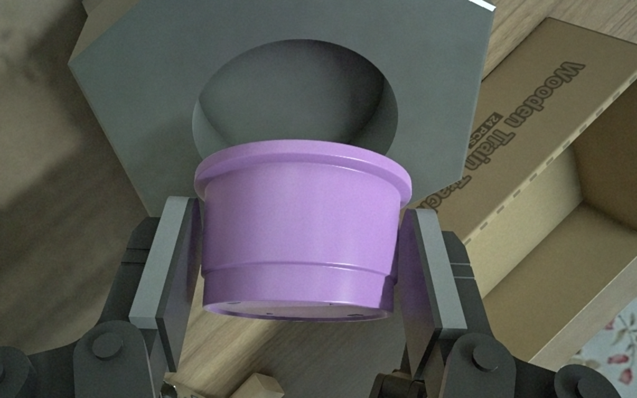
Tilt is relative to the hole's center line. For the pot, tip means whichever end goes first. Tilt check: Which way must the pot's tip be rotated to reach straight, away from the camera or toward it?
The tip must be rotated 23° away from the camera.

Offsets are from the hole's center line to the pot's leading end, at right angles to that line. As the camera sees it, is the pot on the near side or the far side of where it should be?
the far side

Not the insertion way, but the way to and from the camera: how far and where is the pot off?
3.4 mm too far from the camera

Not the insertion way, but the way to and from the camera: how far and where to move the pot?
3.4 mm closer to the camera

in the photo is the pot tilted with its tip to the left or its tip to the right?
right
